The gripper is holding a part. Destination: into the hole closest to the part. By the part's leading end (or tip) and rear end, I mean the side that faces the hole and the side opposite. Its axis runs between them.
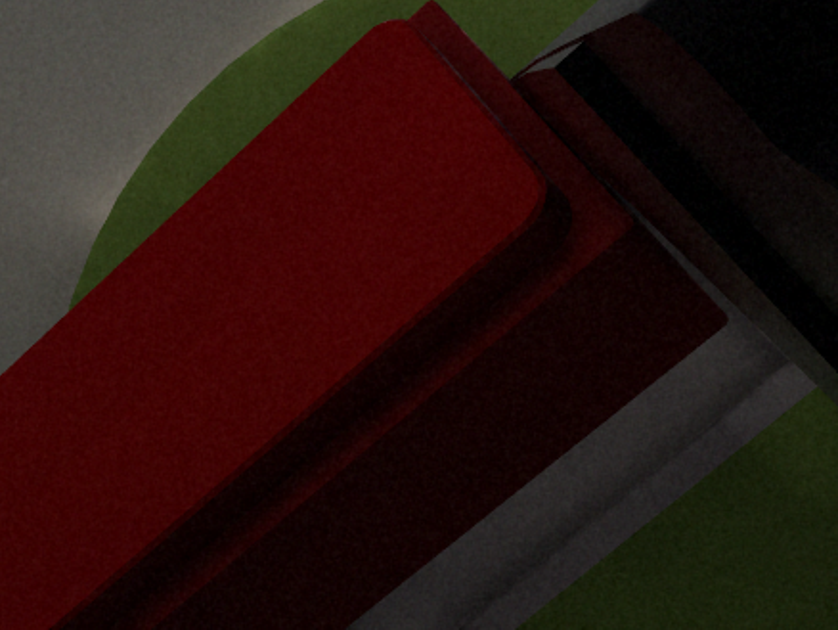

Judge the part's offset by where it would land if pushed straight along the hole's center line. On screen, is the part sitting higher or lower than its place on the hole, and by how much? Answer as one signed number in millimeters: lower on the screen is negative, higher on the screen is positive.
-3 mm
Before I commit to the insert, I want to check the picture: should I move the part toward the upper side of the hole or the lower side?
Move it toward the upper side in the picture.
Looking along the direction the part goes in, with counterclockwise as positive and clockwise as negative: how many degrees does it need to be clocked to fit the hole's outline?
2°
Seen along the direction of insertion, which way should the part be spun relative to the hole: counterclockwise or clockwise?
It should be spun counterclockwise.
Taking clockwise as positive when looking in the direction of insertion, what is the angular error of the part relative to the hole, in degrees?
2°
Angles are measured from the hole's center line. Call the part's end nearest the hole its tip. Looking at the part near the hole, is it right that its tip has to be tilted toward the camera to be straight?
No
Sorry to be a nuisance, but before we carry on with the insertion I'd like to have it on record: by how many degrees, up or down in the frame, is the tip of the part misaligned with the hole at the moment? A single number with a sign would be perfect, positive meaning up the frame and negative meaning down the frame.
-8°
